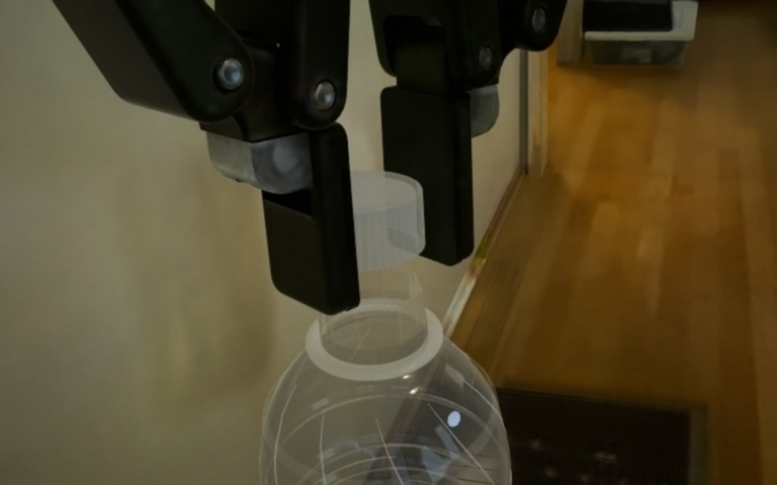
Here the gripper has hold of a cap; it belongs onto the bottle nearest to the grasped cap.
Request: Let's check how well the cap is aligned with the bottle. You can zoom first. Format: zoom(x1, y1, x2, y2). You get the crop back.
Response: zoom(270, 180, 470, 380)
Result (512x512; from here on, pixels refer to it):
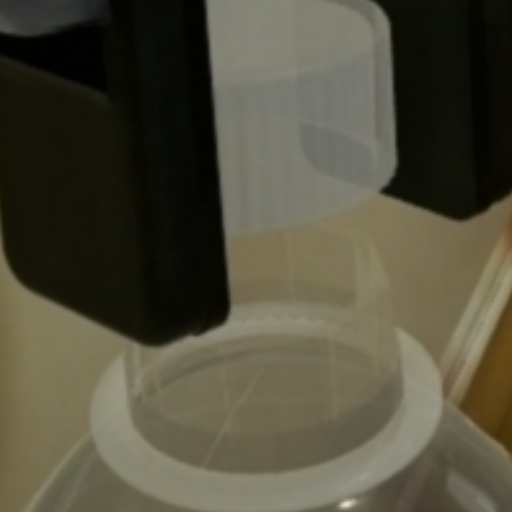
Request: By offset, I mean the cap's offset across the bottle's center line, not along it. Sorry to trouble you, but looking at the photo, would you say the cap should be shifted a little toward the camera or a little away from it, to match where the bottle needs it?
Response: toward
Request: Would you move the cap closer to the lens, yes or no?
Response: Yes
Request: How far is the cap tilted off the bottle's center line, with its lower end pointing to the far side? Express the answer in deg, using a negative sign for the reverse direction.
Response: -6.8
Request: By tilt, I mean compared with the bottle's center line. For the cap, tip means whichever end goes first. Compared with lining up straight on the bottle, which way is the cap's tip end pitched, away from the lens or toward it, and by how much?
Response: Toward the lens, 6.8°
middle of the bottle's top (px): (255, 276)
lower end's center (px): (227, 170)
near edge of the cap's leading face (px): (233, 237)
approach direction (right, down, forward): [0.06, 0.88, 0.47]
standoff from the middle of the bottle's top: 10.1 mm
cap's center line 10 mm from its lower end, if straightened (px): (217, 65)
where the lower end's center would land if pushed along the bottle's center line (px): (236, 270)
